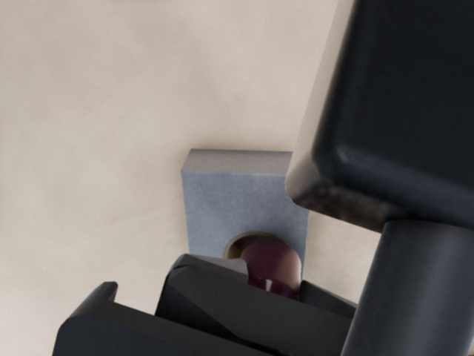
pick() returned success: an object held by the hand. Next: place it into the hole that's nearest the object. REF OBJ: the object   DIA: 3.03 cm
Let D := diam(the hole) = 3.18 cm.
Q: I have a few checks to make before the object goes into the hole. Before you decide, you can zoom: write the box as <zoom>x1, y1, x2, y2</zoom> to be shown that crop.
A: <zoom>210, 180, 350, 320</zoom>
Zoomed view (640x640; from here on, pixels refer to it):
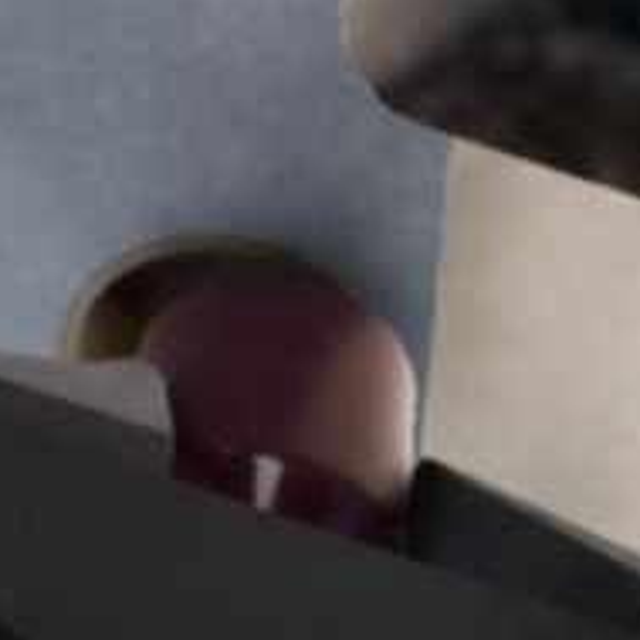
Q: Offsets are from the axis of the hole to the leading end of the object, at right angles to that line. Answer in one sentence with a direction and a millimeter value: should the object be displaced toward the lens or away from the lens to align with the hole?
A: It should be displaced 3 mm away from the lens.
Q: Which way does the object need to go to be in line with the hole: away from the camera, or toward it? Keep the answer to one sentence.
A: It needs to go away from the camera.
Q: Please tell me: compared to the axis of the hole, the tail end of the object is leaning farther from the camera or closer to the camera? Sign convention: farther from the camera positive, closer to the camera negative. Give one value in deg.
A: -2
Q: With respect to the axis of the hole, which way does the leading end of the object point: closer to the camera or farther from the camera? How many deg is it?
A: Farther, 2 degrees
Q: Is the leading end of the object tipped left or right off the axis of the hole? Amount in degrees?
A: Right, 4 degrees
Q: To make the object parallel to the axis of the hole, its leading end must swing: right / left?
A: Left
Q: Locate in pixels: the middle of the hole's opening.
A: (215, 361)
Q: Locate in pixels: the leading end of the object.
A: (274, 382)
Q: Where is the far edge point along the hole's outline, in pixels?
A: (211, 464)
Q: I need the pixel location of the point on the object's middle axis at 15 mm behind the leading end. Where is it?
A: (261, 481)
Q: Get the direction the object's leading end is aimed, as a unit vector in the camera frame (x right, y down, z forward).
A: [0.16, -0.47, 0.87]
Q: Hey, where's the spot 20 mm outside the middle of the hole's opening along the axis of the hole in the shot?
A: (205, 494)
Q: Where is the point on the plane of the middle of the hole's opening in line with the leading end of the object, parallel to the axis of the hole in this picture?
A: (275, 345)
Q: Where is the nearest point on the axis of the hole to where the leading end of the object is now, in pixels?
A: (212, 399)
